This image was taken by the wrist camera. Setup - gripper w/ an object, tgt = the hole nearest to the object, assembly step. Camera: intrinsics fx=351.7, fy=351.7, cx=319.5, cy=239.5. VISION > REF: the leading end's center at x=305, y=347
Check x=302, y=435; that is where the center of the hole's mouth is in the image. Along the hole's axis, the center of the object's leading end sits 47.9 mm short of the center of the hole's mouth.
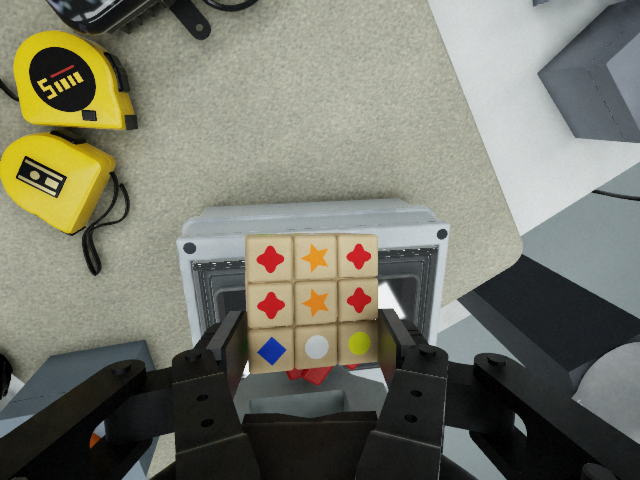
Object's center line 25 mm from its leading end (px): x=304, y=294
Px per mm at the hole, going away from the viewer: 1.7
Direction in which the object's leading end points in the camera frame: [0.01, 1.00, 0.04]
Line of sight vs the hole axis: 41 degrees
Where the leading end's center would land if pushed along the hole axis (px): x=306, y=424
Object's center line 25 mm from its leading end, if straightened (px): x=304, y=300
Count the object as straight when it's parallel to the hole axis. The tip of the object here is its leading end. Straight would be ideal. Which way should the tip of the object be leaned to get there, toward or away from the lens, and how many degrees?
Away from the lens, 18°
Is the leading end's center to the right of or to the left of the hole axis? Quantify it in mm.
Right, 3 mm
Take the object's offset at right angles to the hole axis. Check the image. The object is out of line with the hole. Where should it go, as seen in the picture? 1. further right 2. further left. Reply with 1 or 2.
2
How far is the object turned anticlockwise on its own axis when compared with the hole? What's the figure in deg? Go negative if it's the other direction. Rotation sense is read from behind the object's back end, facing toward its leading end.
5
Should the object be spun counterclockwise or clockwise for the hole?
Clockwise
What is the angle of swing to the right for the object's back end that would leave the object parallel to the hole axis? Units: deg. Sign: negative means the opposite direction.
-1
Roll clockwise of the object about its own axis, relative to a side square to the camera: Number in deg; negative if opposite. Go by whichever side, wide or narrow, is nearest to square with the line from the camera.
-10
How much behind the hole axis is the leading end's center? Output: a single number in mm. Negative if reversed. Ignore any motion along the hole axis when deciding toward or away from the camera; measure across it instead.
6
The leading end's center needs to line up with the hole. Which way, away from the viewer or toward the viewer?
Toward
